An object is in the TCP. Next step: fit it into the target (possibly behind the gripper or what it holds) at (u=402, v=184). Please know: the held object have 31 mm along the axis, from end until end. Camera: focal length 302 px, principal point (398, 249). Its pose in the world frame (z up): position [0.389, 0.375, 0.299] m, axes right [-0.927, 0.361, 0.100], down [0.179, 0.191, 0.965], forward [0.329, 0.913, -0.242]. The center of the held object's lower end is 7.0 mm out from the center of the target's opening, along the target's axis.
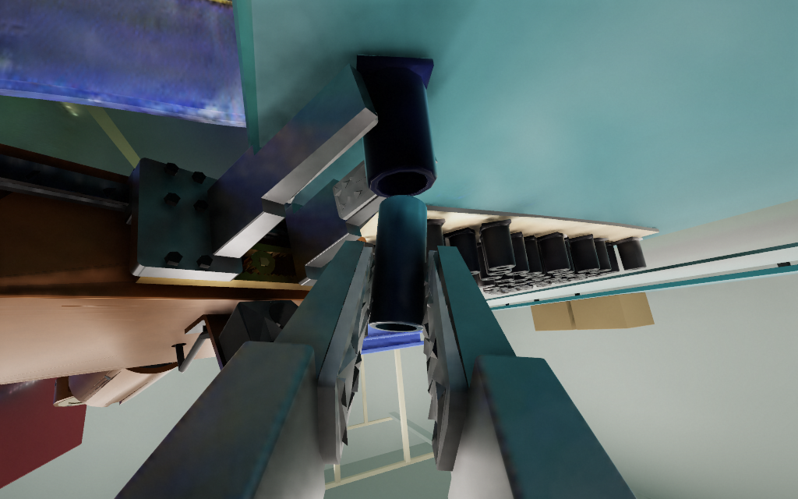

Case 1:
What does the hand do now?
Swing the object's rear end 8° to the right and 11° further from the camera, pivoting on its leading end. Move the object 1 mm further from the camera. Then guide it straight in.
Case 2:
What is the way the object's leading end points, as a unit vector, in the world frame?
[-0.08, 0.22, -0.97]
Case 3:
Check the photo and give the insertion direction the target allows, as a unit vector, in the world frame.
[0.00, 0.00, -1.00]
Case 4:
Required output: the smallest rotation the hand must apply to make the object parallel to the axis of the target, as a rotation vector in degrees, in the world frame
[-13, -5, 0]
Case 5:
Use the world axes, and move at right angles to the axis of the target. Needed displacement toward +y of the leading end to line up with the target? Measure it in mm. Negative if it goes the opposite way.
1
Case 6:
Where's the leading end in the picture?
(403, 207)
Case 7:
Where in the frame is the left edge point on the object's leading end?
(379, 207)
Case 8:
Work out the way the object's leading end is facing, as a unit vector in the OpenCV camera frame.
[0.06, -0.91, 0.41]
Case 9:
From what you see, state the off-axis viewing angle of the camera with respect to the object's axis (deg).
58°
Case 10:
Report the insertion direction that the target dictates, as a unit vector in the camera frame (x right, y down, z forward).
[-0.10, -0.97, 0.24]
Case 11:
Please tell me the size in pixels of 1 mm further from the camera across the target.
1.6
